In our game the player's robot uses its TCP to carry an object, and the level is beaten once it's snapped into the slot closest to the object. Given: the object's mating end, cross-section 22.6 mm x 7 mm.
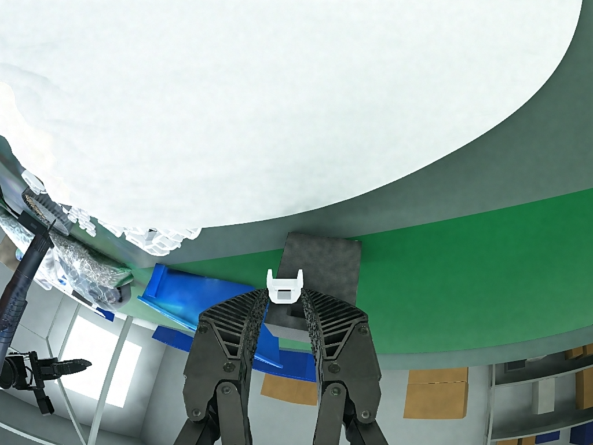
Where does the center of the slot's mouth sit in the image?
[305, 311]
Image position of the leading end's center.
[283, 299]
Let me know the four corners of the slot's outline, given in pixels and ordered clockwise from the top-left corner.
[288, 302], [324, 308], [322, 321], [285, 315]
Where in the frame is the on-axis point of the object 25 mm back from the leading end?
[285, 278]
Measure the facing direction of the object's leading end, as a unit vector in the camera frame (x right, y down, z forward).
[-0.07, 0.76, 0.64]
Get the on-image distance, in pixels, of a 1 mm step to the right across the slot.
1.5
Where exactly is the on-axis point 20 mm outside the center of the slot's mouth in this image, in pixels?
[303, 302]
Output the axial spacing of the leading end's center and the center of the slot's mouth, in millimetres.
1.8 mm
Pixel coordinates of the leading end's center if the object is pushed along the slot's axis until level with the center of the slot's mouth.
[284, 300]
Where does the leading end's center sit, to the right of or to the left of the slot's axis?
left
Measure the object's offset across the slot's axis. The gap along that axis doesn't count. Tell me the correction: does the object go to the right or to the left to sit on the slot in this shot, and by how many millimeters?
To the right, 12.0 millimeters
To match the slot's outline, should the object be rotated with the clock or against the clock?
with
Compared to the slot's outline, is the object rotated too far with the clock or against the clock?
against
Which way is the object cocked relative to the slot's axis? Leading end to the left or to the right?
left
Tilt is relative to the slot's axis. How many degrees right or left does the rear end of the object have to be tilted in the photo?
12° left.
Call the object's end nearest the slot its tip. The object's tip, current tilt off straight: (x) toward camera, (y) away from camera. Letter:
x
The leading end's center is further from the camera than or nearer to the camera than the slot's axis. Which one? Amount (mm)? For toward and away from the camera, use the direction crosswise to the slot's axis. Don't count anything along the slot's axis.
further, 12.2 mm
